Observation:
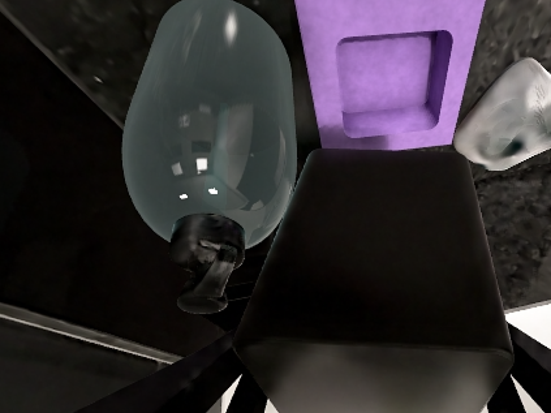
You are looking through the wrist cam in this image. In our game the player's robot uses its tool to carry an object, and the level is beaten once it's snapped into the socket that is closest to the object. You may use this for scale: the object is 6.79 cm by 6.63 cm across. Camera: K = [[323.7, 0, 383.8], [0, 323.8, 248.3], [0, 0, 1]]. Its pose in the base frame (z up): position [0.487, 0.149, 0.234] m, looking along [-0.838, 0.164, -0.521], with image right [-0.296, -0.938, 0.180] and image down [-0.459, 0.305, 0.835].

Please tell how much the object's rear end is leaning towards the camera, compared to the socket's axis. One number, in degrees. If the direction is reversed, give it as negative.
15
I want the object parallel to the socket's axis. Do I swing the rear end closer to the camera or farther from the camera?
farther
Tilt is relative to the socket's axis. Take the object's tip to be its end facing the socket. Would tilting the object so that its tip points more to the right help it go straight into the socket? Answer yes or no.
no
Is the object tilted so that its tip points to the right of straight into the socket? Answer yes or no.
yes
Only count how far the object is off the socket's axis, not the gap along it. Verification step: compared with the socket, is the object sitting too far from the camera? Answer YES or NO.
NO
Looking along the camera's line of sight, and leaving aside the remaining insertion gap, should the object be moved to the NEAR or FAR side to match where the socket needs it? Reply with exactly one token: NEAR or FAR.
FAR
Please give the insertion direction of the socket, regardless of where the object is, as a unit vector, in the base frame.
[0.00, 0.00, -1.00]
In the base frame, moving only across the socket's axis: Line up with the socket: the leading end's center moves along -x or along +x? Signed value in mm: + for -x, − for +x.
7.3
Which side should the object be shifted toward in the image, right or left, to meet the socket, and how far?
Right, 21.8 mm
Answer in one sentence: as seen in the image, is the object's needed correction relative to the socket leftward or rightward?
Its needed correction is rightward.
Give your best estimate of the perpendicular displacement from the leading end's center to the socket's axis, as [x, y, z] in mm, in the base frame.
[-7.3, -21.3, 0.0]
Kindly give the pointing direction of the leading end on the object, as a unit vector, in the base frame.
[-0.26, -0.16, -0.95]
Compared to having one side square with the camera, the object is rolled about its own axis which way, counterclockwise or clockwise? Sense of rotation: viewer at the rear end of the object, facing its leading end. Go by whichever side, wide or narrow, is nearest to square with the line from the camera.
counterclockwise
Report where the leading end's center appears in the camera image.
(387, 212)
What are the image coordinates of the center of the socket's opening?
(393, 90)
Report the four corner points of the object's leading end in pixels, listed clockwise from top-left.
(304, 146), (472, 152), (448, 261), (325, 256)
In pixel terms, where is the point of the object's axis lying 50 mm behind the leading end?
(380, 299)
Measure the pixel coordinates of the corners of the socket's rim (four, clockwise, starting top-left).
(334, 38), (455, 29), (437, 129), (344, 139)
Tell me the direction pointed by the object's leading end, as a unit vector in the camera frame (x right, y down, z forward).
[0.05, -0.72, 0.69]
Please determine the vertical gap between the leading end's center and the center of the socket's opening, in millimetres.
97.3 mm
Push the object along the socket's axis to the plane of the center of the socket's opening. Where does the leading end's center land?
(358, 93)
